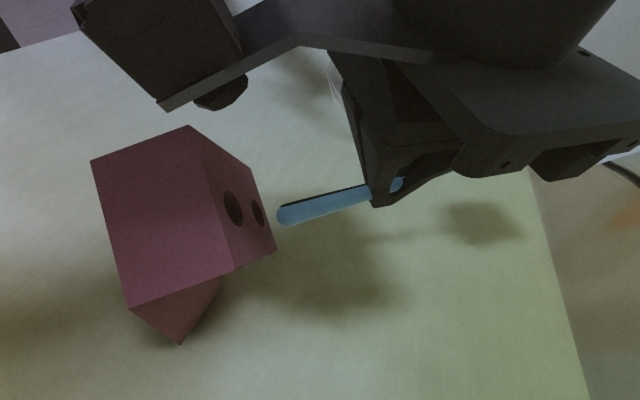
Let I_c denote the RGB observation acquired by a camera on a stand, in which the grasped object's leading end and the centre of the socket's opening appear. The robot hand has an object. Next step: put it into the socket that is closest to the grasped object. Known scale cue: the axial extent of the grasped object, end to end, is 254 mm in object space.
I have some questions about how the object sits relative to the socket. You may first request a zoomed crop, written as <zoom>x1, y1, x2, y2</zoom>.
<zoom>210, 130, 360, 280</zoom>
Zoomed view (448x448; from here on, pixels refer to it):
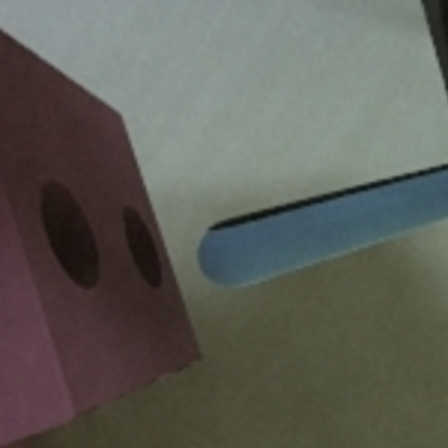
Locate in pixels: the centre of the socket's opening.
(143, 247)
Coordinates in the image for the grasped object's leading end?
(198, 263)
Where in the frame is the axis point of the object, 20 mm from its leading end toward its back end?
(300, 236)
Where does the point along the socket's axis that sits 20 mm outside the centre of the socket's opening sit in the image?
(245, 209)
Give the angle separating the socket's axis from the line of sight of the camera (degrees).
76
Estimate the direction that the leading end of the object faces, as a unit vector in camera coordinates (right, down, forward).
[-0.96, 0.26, -0.10]
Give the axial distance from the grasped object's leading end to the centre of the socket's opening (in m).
0.0076
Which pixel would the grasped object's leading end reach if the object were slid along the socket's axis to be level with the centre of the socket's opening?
(161, 277)
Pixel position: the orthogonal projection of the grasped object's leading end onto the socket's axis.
(181, 233)
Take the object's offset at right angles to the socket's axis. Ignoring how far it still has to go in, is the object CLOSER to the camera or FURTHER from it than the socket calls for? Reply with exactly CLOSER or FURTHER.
FURTHER
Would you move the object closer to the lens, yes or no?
Yes
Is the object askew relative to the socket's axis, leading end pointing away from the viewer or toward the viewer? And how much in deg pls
6° toward
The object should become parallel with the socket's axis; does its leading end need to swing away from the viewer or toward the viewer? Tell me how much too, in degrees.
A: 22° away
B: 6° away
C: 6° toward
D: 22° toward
B
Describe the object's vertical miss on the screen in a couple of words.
Too far down
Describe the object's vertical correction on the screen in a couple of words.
Move it up
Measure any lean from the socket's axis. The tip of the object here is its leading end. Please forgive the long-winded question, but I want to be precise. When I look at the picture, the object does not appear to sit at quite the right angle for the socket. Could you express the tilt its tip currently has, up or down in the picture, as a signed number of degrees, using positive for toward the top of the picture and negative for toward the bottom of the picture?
+5°
